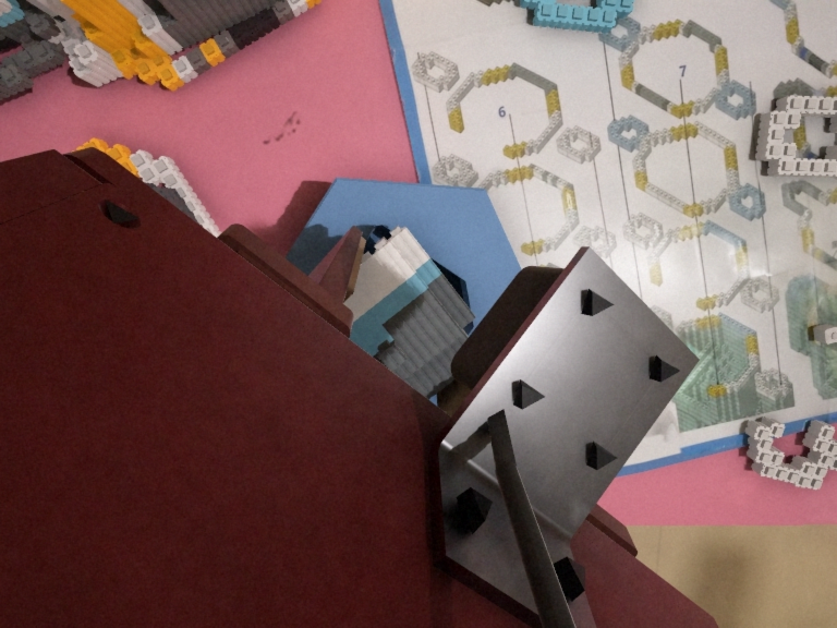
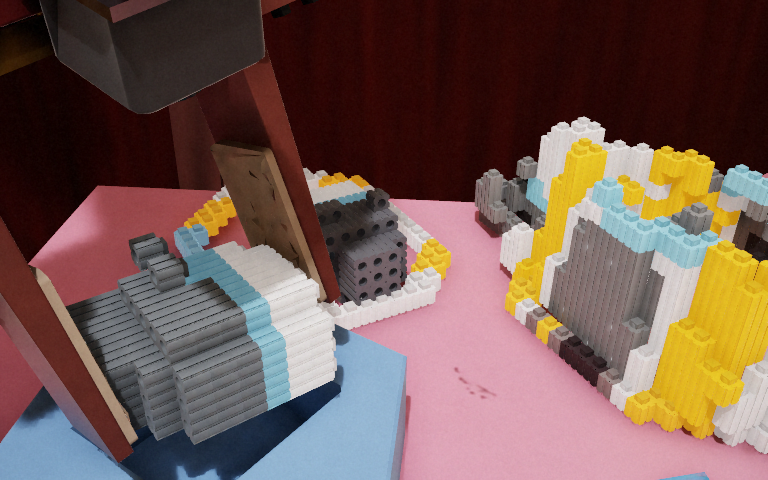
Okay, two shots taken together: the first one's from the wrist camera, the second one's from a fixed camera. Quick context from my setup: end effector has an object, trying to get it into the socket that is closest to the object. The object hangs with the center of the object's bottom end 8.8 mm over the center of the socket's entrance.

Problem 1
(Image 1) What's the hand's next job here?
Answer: Roll the object 18° counterclockwise, as seen from its tail end. Move the object 1.8 mm right and 0.5 mm toward the top of the picture. Then push it straight in.

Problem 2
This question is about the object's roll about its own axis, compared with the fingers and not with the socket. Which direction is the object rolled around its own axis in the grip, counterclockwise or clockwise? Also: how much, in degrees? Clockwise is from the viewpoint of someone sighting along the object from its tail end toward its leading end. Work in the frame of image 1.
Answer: Clockwise, 11°
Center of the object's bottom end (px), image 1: [397, 316]
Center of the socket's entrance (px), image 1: [402, 310]
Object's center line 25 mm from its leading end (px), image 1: [399, 333]
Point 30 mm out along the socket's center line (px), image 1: [404, 327]
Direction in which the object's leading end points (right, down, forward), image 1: [-0.06, -0.19, 0.98]
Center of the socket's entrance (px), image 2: [212, 407]
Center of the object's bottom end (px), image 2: [208, 372]
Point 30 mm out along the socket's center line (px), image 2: [198, 300]
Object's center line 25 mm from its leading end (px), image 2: [193, 281]
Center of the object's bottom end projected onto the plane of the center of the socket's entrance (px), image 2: [212, 402]
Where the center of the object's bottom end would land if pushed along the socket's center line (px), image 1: [397, 312]
